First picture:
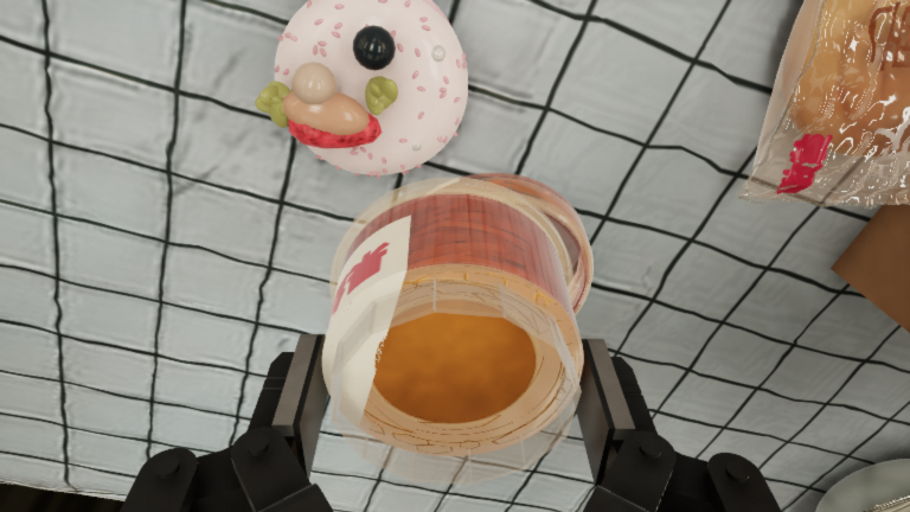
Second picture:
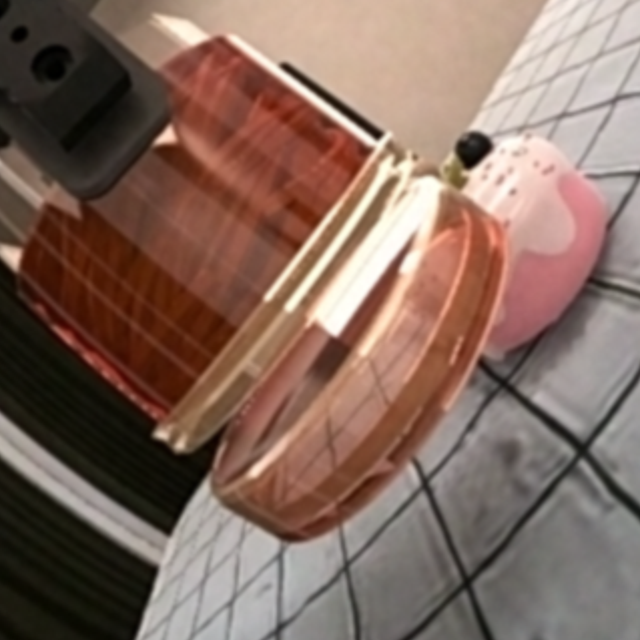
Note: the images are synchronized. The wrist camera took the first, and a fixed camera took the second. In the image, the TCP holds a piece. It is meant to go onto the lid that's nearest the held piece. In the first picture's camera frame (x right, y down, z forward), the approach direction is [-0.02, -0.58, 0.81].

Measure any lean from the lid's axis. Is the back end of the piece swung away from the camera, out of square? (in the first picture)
No
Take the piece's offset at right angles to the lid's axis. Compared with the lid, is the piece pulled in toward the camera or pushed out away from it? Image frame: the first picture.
Pulled in
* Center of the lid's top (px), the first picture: [492, 283]
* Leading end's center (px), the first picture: [451, 281]
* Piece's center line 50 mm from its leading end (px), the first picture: [453, 383]
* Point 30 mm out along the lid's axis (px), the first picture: [499, 340]
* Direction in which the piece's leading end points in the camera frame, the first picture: [-0.02, -0.54, 0.84]
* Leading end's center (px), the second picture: [294, 303]
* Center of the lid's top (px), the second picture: [314, 329]
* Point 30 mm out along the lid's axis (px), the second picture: [187, 237]
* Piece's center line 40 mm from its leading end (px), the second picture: [154, 190]
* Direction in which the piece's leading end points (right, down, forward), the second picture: [0.78, 0.62, 0.03]
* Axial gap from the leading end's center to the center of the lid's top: 4.4 mm
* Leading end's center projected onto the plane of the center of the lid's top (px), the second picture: [310, 314]
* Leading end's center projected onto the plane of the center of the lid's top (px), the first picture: [451, 274]
